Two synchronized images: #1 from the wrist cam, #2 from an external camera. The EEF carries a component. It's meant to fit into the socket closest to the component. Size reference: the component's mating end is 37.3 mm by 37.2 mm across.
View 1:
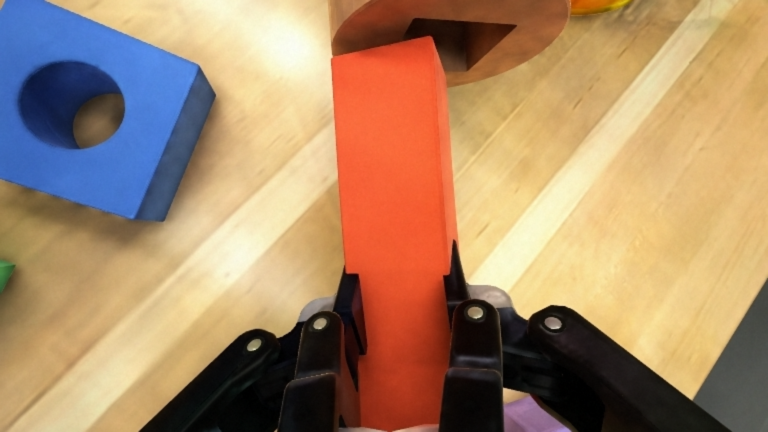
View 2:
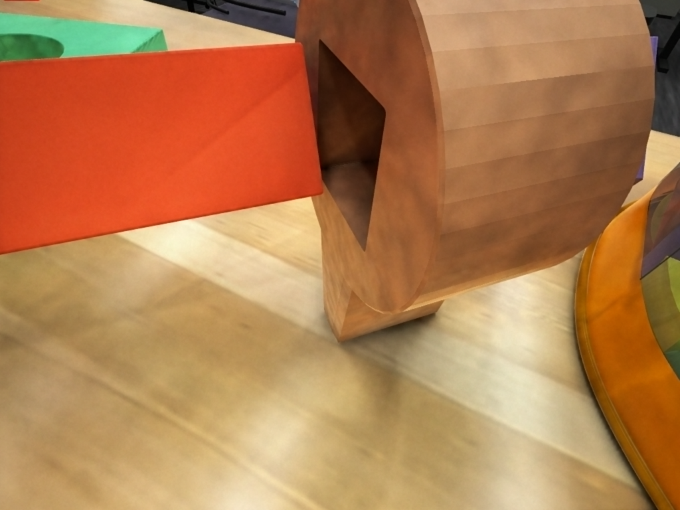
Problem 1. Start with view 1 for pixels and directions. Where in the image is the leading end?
(392, 66)
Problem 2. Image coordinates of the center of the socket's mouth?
(444, 49)
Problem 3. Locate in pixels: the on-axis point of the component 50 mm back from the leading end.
(402, 194)
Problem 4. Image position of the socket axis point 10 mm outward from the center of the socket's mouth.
(447, 74)
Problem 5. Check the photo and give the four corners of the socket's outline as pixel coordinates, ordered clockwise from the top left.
(413, 17), (519, 24), (466, 71), (383, 69)
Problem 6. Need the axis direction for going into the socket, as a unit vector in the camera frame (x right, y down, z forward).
[-0.08, -1.00, 0.02]
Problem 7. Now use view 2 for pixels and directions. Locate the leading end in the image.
(297, 126)
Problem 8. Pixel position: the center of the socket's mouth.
(342, 147)
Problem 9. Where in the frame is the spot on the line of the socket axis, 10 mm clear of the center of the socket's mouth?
(305, 153)
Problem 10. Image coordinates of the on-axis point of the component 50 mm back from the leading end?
(111, 150)
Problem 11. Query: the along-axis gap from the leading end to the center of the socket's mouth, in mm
5.8 mm
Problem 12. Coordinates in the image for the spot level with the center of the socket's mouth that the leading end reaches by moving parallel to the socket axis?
(316, 123)
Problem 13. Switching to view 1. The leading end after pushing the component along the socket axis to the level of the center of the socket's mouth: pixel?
(391, 52)
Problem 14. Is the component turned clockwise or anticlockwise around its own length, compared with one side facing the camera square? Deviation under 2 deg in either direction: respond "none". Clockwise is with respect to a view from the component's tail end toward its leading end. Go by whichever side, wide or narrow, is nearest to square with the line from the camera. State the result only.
Anticlockwise
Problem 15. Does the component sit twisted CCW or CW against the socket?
It sits twisted 31° CCW.
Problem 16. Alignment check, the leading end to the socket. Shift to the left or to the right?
Right
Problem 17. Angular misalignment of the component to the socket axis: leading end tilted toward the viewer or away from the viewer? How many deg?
0 deg
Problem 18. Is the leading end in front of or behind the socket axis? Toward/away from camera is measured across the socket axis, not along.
In front
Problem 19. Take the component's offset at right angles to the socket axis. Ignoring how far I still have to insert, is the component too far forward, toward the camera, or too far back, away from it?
It's too far forward.
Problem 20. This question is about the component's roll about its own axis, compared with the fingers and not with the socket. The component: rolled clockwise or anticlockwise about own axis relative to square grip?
Anticlockwise
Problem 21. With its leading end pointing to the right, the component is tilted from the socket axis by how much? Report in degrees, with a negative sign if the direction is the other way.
0
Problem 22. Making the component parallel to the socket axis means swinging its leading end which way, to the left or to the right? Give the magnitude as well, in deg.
0 deg
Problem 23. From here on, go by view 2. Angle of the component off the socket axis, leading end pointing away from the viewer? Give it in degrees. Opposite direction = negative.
0
